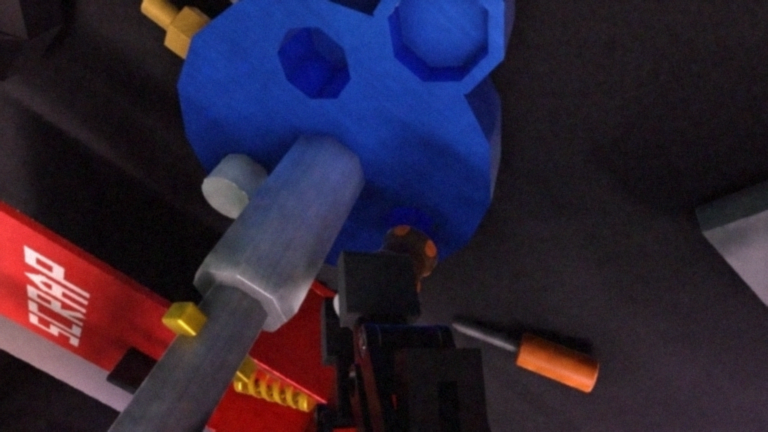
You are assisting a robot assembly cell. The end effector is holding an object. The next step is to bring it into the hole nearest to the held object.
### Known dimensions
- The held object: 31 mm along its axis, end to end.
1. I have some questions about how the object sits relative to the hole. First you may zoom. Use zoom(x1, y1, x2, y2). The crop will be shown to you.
zoom(340, 140, 490, 290)
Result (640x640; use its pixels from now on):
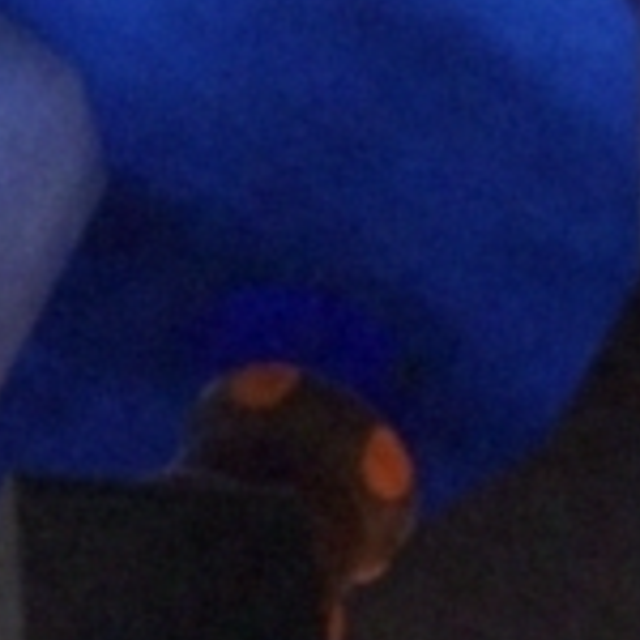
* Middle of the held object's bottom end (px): (313, 451)
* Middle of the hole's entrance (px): (298, 380)
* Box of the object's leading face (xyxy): [206, 352, 425, 546]
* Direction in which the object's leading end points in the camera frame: [0.49, -0.57, 0.65]
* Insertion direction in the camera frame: [0.30, -0.68, 0.67]
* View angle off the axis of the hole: 48°
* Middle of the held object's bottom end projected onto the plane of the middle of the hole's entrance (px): (334, 391)
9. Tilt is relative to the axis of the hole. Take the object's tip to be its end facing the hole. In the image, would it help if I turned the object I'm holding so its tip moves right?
No
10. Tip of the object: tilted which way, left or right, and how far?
12° to the right
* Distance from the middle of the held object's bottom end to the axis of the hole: 3 mm
